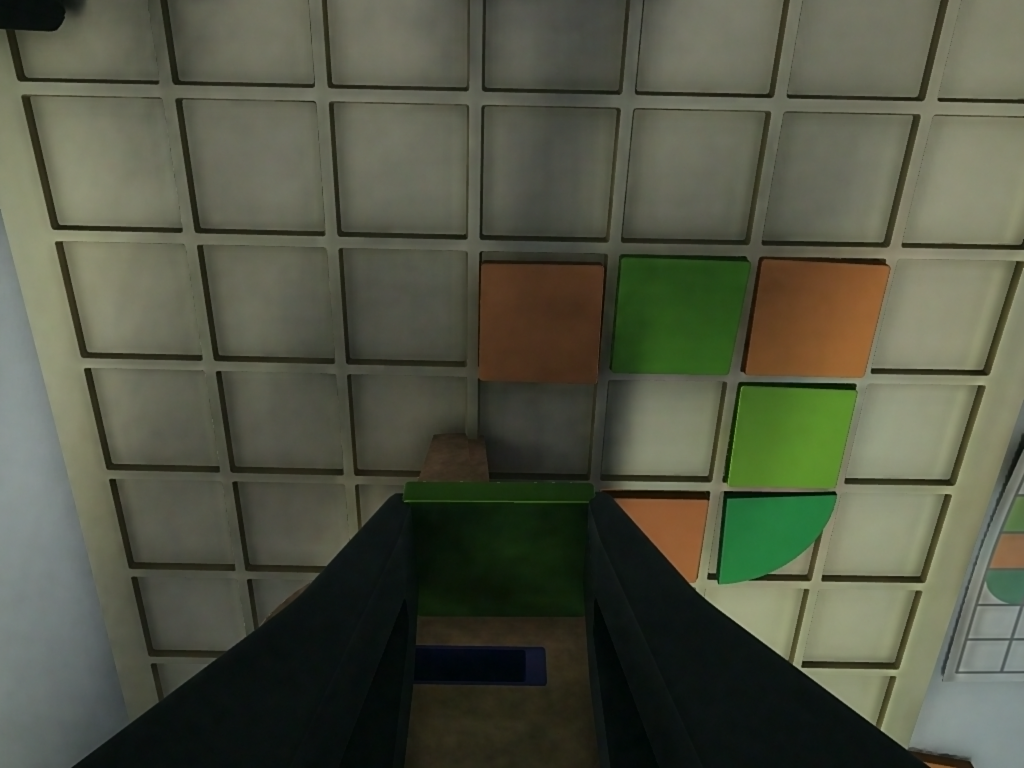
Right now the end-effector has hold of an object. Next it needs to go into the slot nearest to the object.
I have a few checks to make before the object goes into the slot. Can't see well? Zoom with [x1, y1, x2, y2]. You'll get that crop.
[240, 238, 770, 768]
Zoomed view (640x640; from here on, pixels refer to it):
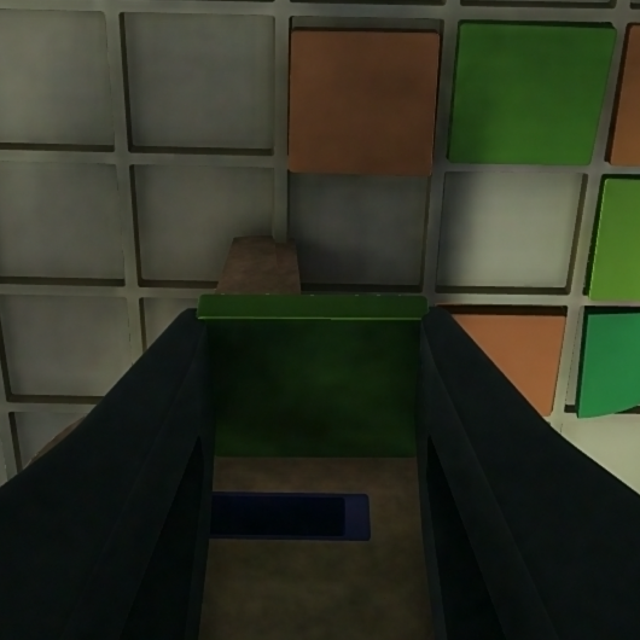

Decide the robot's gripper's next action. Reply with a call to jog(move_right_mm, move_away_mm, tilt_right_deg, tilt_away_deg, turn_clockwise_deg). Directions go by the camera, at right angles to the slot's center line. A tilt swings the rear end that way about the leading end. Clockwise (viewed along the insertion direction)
jog(-10.8, -3.3, 1, 13, 1)

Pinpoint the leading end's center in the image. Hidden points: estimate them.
[315, 446]

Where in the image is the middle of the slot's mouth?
[231, 514]

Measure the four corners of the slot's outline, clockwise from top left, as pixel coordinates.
[122, 494], [345, 497], [345, 536], [112, 532]

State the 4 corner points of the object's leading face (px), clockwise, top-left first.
[215, 433], [415, 434], [418, 459], [213, 458]

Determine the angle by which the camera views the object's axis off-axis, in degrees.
35.1

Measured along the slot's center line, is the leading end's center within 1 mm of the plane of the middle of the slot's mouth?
no

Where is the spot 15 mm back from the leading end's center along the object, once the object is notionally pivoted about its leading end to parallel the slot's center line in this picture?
[317, 350]

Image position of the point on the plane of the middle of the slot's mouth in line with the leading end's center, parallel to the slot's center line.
[314, 493]

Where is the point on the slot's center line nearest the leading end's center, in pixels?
[230, 466]
